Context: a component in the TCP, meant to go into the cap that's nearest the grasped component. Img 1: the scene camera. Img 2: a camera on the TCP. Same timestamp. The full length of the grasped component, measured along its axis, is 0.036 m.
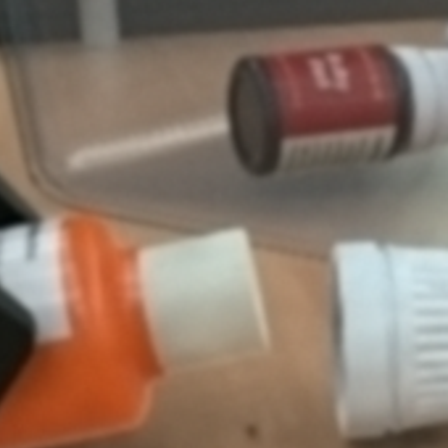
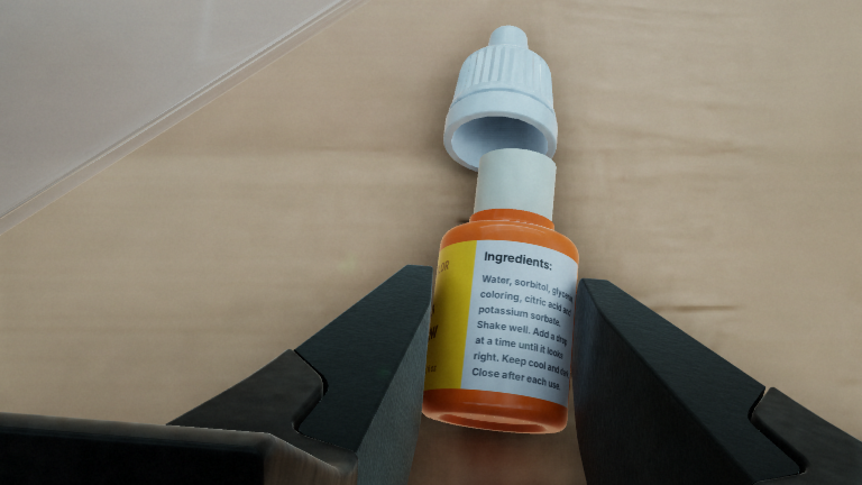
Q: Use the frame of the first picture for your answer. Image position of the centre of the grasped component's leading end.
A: (255, 290)
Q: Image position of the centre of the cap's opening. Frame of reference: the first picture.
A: (338, 341)
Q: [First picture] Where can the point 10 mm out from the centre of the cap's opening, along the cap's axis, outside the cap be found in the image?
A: (225, 346)
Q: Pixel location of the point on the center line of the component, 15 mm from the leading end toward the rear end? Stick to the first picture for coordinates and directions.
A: (85, 326)
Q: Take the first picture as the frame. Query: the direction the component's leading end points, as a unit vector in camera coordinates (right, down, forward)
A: [0.98, -0.20, -0.06]
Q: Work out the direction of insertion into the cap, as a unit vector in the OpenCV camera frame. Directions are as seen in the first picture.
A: [1.00, -0.05, 0.02]
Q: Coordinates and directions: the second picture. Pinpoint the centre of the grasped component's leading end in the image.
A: (517, 164)
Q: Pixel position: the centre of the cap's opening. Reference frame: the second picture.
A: (499, 145)
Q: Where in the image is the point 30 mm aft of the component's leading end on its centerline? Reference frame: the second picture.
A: (496, 376)
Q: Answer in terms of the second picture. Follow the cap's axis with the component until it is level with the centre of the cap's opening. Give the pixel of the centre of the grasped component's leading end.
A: (520, 123)
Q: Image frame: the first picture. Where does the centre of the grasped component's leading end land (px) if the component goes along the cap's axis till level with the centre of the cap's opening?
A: (339, 286)
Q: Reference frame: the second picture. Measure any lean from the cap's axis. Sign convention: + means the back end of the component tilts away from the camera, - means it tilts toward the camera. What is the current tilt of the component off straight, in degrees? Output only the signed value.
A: +10
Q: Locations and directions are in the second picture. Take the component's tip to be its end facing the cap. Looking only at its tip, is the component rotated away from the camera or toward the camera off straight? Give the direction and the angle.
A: Toward the camera, 10°
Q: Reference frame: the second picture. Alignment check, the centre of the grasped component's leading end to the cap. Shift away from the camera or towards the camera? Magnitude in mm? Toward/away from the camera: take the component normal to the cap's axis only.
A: Away, 5.8 mm
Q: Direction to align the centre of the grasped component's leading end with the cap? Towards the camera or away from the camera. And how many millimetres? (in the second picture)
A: Away, 5.8 mm
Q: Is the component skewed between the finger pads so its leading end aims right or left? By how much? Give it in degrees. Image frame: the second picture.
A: Right, 3°
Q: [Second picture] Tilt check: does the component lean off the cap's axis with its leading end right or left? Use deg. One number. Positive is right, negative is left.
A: 1
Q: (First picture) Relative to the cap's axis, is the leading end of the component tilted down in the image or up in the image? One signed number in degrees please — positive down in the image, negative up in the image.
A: -9
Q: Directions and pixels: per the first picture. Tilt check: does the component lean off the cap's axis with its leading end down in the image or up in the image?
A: Up
